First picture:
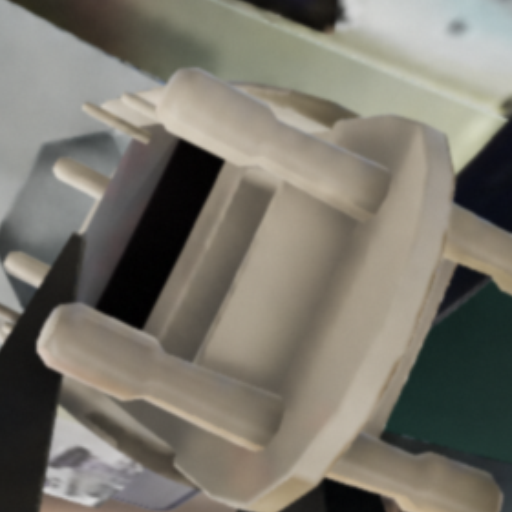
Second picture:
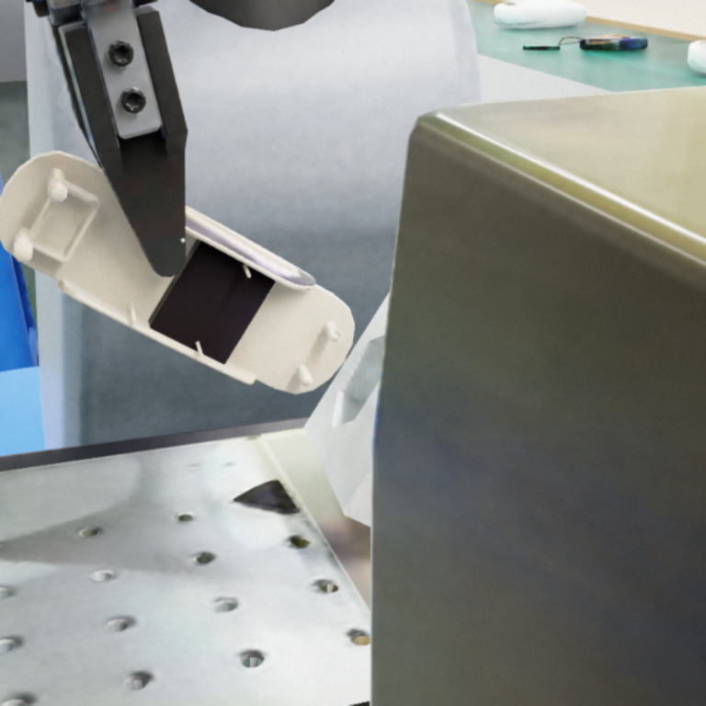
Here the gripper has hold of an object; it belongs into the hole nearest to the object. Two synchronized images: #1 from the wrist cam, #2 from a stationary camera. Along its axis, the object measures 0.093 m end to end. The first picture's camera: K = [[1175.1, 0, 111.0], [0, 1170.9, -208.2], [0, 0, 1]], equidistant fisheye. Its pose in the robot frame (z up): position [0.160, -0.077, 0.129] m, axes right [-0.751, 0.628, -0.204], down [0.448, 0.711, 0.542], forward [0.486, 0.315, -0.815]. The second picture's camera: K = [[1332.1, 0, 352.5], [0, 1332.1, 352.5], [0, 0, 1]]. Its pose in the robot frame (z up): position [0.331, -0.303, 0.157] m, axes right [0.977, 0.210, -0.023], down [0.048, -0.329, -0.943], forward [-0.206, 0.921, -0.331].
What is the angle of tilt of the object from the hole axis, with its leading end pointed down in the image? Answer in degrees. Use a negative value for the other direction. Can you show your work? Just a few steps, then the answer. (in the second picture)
Leading end at (342, 361)
50 mm back along its center line: (171, 272)
If it were straight, that would be at (170, 273)
The difference has a component of 1.2 px up in the image
At about 4.17 px/mm, that's 1.2 / 4.17 = 0.3 mm
Its rear end leans asin(0.3 / 50) = 0° that way
=> 0
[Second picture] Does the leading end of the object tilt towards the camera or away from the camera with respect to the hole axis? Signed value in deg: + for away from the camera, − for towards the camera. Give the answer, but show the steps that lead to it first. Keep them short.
If it were straight, the object would be seen about 68° from end-on
It's seen about 68° from end-on
Its rear end leans 68 - 68 = 0°
=> 0
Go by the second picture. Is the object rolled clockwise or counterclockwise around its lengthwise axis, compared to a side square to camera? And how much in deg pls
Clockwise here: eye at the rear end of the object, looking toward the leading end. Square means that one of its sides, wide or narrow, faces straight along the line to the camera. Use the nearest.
clockwise, 14 deg
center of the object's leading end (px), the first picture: (83, 239)
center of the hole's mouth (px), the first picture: (78, 223)
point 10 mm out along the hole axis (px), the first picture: (91, 226)
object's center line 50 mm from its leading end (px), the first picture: (187, 272)
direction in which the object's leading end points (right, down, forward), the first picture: [-0.21, 0.31, 0.93]
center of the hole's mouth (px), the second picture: (361, 379)
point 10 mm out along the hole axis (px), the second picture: (329, 363)
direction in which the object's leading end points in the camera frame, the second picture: [0.82, 0.43, 0.38]
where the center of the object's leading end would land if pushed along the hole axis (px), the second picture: (365, 373)
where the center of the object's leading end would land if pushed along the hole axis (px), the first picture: (74, 236)
